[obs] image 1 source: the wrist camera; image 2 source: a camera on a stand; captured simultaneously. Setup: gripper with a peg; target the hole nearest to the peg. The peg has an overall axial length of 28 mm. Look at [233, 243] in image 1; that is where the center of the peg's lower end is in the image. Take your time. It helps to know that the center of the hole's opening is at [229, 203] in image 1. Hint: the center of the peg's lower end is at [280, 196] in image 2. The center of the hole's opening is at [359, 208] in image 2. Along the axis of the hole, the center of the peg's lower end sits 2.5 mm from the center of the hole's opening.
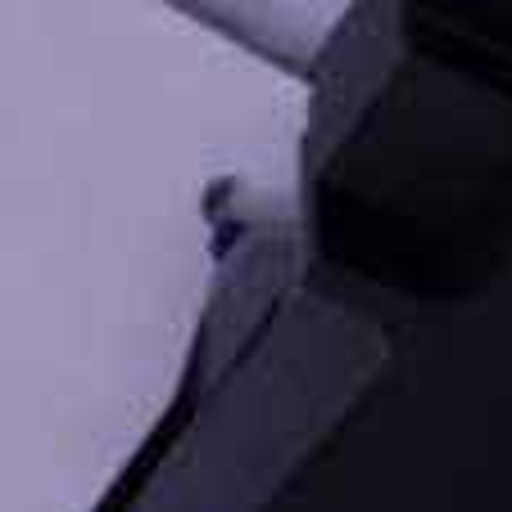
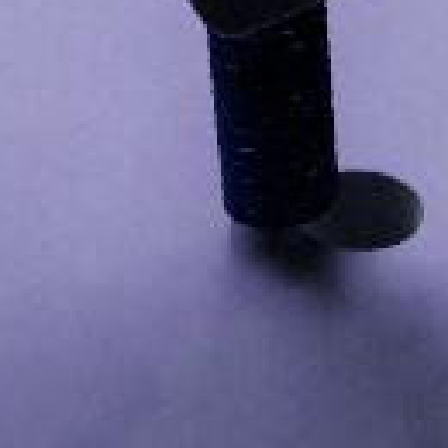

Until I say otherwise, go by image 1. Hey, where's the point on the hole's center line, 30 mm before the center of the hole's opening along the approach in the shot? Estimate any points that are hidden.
[288, 254]

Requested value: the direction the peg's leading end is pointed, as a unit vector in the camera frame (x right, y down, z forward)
[-0.23, -0.21, 0.95]

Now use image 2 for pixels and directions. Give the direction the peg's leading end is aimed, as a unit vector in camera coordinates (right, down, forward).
[0.06, 0.85, 0.52]

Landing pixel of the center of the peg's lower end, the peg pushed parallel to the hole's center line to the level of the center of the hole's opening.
[280, 225]

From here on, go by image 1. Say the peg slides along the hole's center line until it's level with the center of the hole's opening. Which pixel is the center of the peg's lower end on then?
[229, 239]

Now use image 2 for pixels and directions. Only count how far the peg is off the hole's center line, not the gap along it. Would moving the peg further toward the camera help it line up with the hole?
No

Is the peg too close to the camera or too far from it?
Too close
